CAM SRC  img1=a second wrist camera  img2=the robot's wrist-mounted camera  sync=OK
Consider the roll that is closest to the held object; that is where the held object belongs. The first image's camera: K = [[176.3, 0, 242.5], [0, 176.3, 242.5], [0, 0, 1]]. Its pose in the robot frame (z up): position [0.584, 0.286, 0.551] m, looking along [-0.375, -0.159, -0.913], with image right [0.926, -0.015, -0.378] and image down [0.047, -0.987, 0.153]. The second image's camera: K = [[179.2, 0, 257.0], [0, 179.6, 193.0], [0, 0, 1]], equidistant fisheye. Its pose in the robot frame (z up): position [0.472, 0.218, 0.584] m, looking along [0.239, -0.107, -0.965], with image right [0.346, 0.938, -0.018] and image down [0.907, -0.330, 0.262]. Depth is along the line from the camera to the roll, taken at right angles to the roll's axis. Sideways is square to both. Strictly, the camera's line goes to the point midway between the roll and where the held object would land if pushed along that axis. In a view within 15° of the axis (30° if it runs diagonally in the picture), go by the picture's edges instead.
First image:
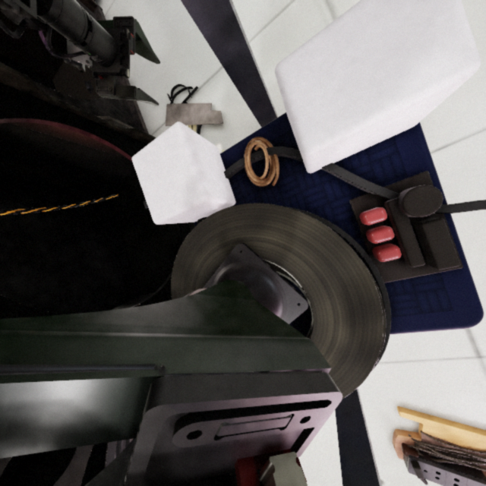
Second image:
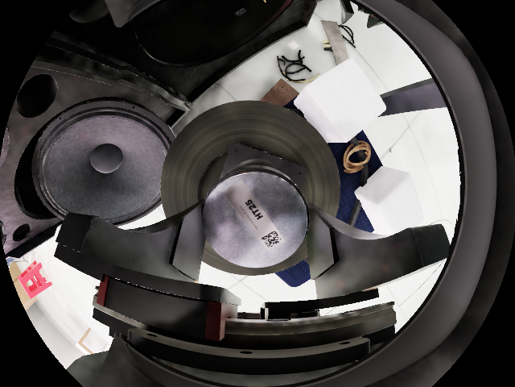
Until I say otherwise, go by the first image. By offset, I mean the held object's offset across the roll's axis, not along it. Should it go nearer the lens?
No
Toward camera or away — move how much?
9.8 mm away from the camera.
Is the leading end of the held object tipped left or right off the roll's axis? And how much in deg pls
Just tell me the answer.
1° left
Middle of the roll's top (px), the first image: [253, 311]
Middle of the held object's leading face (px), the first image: [247, 298]
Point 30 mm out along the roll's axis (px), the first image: [242, 328]
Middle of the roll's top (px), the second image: [247, 200]
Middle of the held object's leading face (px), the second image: [257, 192]
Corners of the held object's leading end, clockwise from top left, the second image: [232, 141], [308, 168], [279, 236], [210, 213]
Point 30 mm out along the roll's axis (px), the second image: [245, 209]
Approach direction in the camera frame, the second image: [0.02, -0.26, 0.97]
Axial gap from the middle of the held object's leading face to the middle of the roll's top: 0.0013 m
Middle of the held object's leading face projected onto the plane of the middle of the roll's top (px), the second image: [257, 191]
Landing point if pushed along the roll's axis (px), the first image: [248, 298]
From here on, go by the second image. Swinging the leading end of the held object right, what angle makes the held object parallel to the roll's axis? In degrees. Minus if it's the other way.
0
